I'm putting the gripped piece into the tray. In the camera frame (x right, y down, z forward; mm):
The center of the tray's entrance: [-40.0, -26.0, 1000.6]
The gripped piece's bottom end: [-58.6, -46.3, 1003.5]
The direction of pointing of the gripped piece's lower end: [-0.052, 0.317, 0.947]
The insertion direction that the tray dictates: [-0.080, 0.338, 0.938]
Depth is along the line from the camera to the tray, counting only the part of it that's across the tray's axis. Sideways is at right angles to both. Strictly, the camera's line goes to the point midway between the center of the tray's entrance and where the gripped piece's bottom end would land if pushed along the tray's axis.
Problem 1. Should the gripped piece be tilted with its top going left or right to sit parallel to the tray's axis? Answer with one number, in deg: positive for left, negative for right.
-2
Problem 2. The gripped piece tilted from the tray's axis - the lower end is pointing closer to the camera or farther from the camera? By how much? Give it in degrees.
1° farther
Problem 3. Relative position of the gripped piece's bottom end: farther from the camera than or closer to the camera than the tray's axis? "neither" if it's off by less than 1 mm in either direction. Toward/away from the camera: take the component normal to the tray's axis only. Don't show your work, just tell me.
Farther
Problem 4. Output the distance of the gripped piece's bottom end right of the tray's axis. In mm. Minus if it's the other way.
-20.2
